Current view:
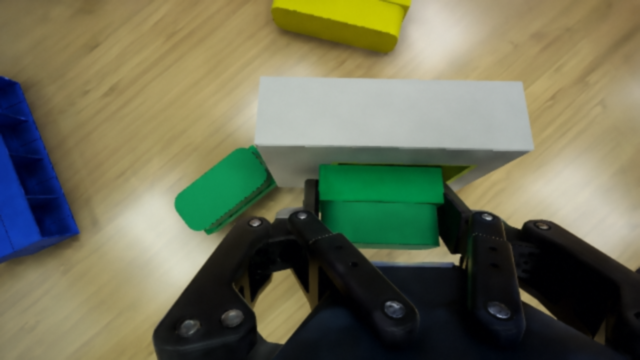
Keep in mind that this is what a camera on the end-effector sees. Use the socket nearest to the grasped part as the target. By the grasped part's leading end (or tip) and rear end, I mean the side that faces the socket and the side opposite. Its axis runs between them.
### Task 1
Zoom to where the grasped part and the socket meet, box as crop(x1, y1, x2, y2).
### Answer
crop(190, 0, 550, 360)
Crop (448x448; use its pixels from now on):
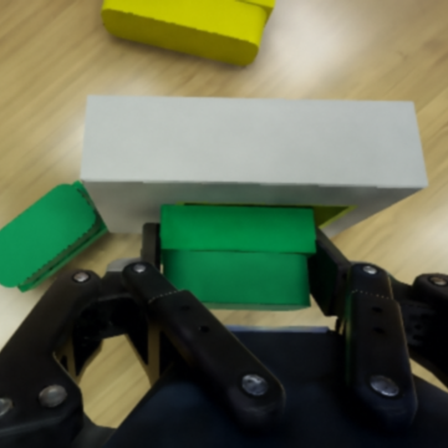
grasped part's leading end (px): (230, 218)
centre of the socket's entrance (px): (256, 217)
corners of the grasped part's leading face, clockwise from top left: (160, 204), (313, 208), (288, 230), (160, 226)
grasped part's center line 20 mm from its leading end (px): (231, 262)
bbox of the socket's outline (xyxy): [179, 203, 350, 228]
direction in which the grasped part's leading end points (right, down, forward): [0.03, -0.95, 0.31]
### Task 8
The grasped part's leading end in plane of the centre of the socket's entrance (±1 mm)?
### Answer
yes
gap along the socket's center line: 1 mm
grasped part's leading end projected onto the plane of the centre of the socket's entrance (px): (230, 216)
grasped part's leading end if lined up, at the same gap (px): (256, 218)
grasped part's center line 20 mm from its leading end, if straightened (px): (231, 262)
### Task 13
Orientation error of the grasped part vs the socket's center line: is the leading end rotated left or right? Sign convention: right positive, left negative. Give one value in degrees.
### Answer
0
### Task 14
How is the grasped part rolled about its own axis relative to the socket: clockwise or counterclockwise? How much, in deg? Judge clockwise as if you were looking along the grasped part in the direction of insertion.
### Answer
0 deg
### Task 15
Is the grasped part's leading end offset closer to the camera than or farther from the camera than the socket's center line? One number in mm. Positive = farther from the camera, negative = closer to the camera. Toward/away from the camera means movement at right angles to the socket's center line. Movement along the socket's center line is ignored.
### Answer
-3
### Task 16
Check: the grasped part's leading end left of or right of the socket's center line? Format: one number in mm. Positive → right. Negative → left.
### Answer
-11
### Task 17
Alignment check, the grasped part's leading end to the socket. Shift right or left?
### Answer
right
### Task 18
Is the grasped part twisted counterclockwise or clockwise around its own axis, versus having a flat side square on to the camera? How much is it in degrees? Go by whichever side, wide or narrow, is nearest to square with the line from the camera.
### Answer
11 deg clockwise
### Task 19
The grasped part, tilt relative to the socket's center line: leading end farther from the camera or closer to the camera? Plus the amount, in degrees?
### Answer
2 deg farther
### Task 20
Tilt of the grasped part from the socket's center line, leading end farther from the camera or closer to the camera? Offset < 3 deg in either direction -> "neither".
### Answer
neither
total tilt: 2 deg
